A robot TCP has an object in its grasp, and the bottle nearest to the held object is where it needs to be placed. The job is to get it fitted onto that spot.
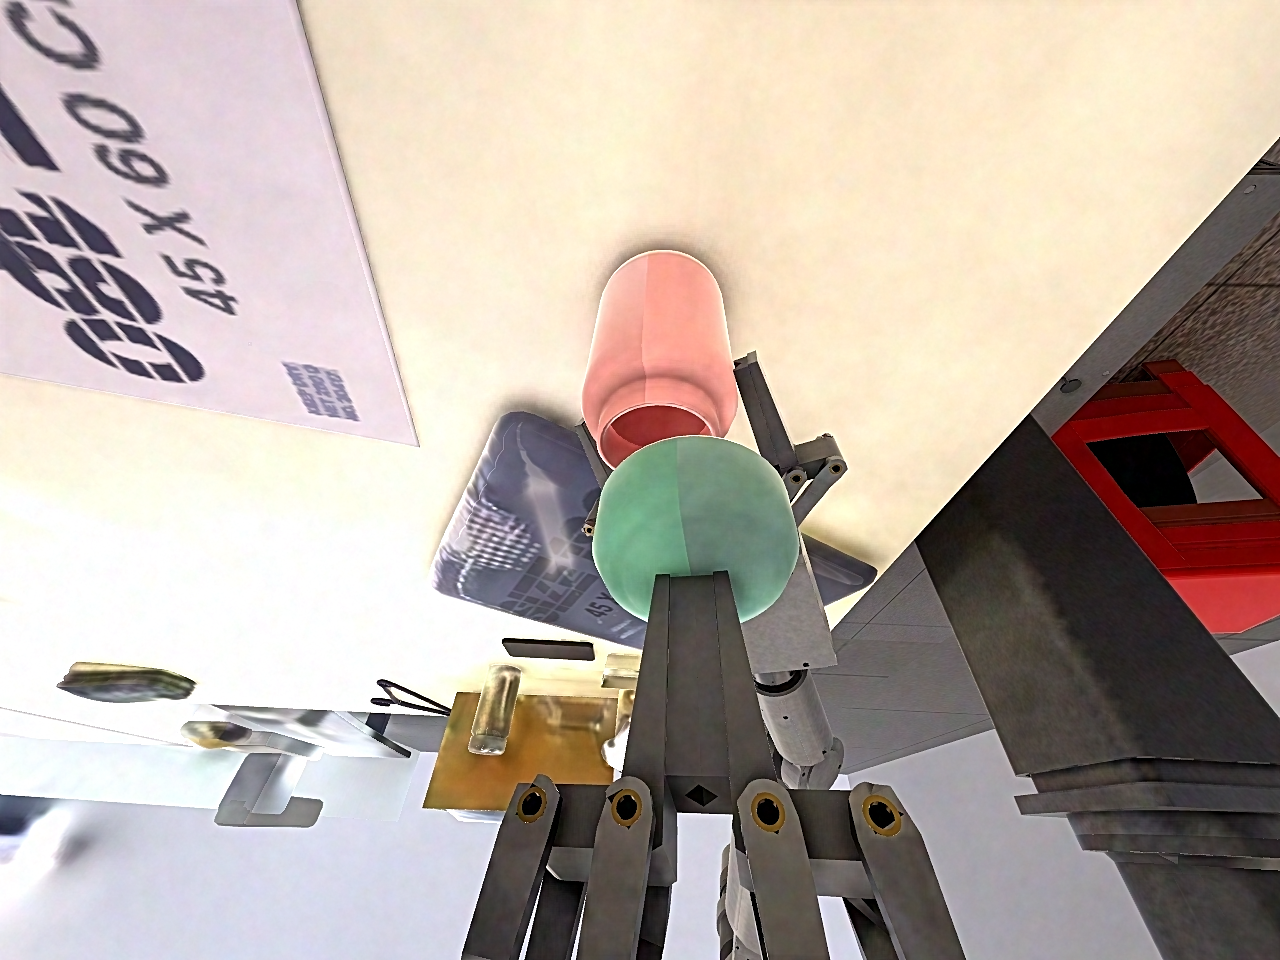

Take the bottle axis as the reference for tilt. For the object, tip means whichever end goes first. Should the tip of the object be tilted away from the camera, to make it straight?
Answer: No
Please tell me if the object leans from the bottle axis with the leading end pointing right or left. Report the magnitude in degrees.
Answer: right, 1°
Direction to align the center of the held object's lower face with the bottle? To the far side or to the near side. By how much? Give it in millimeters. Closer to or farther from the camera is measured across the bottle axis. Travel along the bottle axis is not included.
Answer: far side, 1 mm
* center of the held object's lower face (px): (691, 510)
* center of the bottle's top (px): (657, 445)
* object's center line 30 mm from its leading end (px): (693, 565)
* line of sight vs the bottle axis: 45°
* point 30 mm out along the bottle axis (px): (656, 496)
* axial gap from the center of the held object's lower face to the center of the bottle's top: 38 mm
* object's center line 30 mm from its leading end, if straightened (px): (694, 578)
